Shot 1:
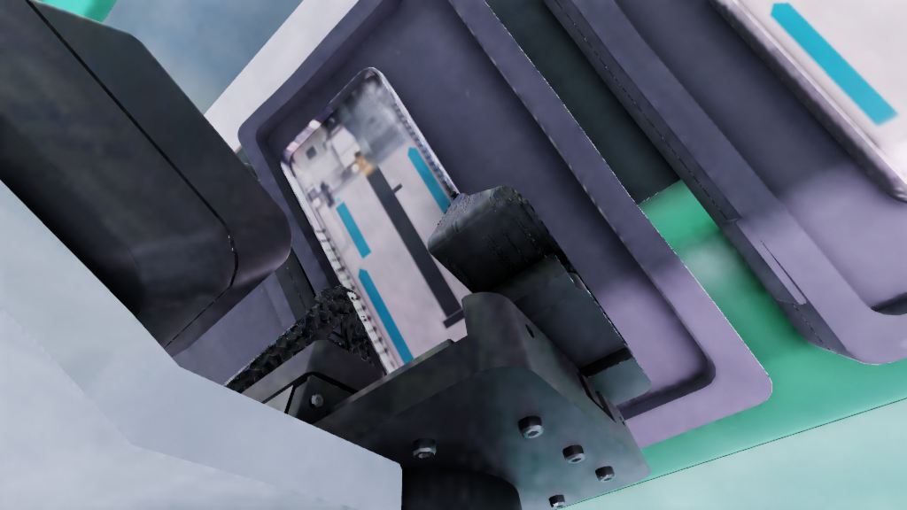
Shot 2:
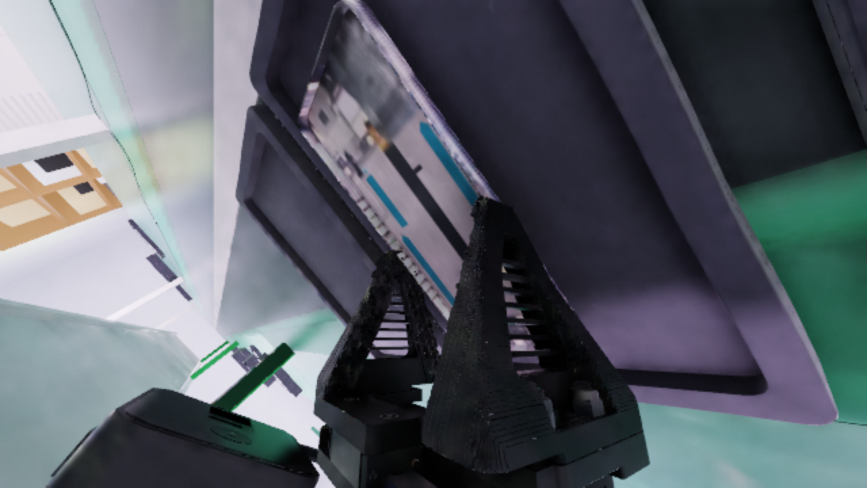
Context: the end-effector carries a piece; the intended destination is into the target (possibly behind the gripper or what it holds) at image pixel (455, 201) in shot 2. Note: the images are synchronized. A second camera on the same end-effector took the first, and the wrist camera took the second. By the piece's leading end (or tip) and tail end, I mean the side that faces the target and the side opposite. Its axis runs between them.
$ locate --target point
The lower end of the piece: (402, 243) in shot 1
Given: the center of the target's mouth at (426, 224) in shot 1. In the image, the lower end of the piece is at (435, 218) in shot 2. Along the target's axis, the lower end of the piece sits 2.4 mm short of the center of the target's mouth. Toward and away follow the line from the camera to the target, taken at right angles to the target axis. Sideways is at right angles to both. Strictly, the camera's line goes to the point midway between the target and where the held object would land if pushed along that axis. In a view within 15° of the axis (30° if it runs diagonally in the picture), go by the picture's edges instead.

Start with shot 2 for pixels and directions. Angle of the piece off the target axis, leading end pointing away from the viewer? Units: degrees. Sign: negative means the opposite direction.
-1

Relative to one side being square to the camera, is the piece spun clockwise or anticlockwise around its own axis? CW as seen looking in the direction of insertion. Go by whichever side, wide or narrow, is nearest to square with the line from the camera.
Clockwise

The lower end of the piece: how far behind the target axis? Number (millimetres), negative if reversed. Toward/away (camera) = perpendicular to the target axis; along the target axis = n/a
15

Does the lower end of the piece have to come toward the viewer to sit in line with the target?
Yes
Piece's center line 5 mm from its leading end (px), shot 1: (397, 243)
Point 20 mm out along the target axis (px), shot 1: (406, 219)
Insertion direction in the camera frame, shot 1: [0.34, 0.00, 0.94]
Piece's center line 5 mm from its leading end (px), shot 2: (429, 223)
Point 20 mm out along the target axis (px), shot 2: (430, 223)
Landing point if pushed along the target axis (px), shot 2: (437, 216)
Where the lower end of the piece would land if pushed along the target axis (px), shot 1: (405, 243)

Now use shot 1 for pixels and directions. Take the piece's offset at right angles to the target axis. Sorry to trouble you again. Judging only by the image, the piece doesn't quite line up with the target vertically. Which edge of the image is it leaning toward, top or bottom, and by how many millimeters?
Bottom, 11 mm
